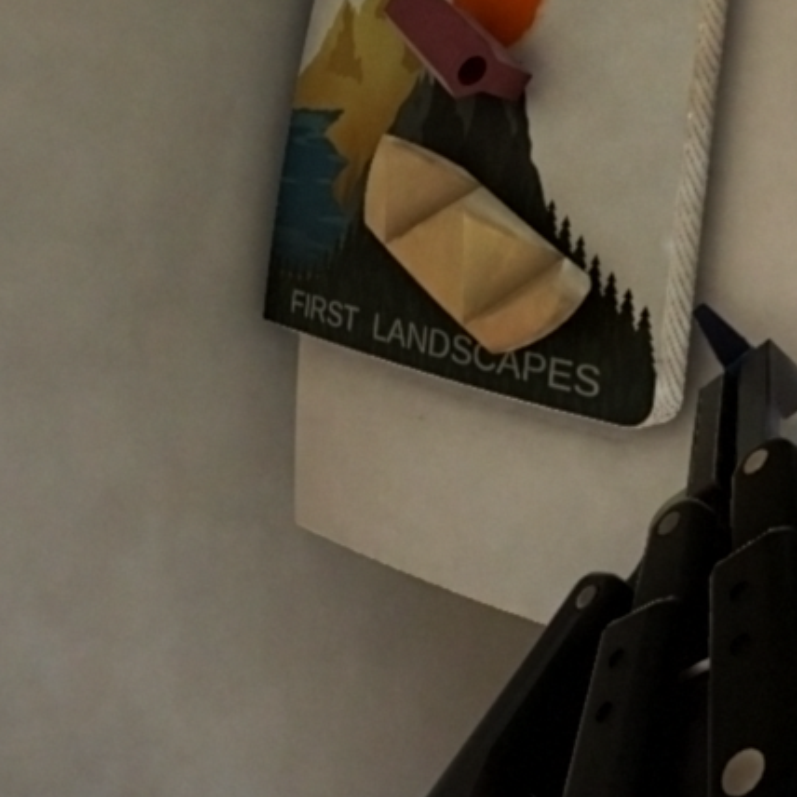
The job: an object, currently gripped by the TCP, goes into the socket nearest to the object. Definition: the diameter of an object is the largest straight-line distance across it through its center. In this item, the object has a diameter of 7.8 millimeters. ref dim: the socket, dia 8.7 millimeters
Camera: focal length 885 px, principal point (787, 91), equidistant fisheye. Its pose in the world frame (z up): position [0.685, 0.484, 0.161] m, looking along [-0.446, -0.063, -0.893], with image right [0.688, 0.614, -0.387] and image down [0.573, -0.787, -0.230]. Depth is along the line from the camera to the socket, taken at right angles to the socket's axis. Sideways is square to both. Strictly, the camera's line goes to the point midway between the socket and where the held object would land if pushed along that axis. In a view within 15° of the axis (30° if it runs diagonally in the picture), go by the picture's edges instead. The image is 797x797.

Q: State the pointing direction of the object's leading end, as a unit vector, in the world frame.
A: [-0.93, 0.22, 0.31]
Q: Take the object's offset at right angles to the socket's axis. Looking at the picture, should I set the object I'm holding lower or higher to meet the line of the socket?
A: higher
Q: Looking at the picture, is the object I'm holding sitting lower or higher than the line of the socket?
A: lower
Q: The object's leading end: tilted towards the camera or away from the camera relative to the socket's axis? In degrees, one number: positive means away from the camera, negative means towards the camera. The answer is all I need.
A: -22.2
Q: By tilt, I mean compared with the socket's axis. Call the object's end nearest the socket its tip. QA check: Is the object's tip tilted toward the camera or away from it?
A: The tip is tilted 22.2° toward the camera.
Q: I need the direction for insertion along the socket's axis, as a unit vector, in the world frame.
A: [-1.00, -0.05, 0.00]
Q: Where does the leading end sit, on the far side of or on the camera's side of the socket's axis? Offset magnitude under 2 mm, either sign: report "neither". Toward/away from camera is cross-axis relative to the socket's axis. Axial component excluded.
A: neither
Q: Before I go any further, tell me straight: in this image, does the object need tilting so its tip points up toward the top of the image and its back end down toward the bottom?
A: No
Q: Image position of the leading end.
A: (697, 306)
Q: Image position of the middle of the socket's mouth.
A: (472, 71)
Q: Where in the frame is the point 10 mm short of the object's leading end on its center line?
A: (728, 345)
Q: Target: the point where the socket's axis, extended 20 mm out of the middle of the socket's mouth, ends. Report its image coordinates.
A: (515, 115)
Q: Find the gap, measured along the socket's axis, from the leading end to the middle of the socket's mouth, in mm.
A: 86.6 mm
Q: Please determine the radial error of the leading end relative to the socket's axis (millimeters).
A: 2.0 mm
